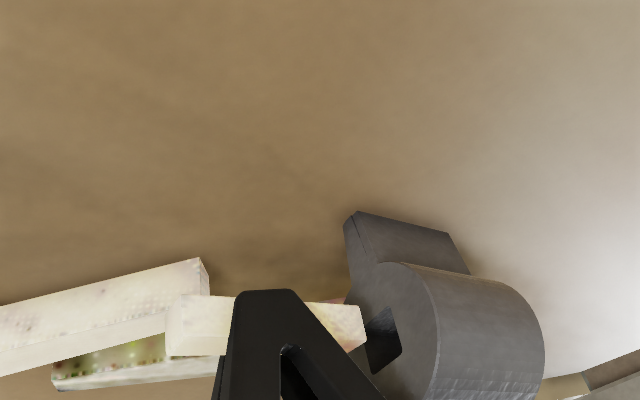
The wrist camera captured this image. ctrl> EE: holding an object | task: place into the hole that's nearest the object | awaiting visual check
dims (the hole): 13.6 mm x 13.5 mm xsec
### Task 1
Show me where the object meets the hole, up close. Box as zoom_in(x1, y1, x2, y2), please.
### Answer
zoom_in(280, 250, 430, 400)
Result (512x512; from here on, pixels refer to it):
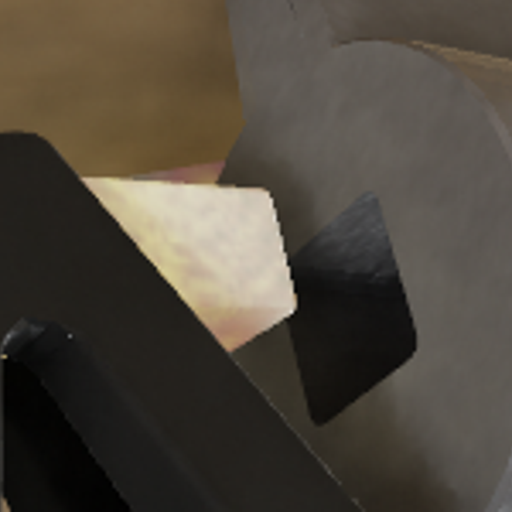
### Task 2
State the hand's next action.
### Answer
Tilt the object's rear end 4° up in the image and 2° closer to the camera, pivoting on its leading end. Twist it 4° counterclockwise, as seen from its rear end. Shift the object 2.0 mm down in the image and 1.7 mm closer to the camera. Then guide it straight in.
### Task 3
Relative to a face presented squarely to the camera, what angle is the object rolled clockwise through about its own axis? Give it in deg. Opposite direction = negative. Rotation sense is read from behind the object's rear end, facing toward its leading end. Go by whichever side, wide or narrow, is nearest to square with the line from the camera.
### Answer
-24
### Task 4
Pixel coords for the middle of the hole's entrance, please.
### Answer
(343, 308)
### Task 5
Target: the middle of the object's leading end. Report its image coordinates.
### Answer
(257, 271)
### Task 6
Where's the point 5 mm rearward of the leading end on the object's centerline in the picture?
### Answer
(201, 269)
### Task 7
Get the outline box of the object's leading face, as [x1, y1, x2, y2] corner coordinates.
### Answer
[215, 185, 303, 356]
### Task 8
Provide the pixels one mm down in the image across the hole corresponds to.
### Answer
13.7
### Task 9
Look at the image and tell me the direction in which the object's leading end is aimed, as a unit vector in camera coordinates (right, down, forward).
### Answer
[0.86, 0.14, 0.49]
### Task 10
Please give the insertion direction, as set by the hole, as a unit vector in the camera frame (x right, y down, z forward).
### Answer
[0.84, 0.21, 0.51]
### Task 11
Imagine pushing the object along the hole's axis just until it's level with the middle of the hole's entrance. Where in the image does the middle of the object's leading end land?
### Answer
(331, 279)
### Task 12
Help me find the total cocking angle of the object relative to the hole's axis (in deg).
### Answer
4°
